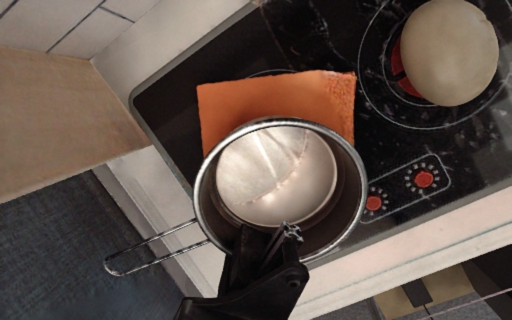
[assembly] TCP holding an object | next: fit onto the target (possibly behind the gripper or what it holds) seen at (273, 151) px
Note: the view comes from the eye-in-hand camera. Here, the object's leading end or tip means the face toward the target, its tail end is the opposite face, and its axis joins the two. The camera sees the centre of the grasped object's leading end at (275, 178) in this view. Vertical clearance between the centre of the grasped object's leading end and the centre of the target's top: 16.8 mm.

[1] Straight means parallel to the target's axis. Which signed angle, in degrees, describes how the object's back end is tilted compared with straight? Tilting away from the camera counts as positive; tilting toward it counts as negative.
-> +8°

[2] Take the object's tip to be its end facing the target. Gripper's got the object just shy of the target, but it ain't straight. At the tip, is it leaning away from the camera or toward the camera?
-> Toward

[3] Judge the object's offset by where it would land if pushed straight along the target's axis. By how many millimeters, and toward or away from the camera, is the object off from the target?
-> 14.2 mm away from the camera.

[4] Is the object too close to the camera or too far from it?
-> Too far

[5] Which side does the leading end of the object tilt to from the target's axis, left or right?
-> Left

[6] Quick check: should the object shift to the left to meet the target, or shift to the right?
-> It should shift to the left.

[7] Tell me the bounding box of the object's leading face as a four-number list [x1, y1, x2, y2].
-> [211, 116, 338, 229]

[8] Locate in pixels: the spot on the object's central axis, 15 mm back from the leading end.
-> (278, 190)

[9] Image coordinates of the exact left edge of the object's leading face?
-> (212, 169)

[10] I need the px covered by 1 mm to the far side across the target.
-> 1.4

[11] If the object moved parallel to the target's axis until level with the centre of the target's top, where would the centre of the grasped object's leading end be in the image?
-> (277, 171)
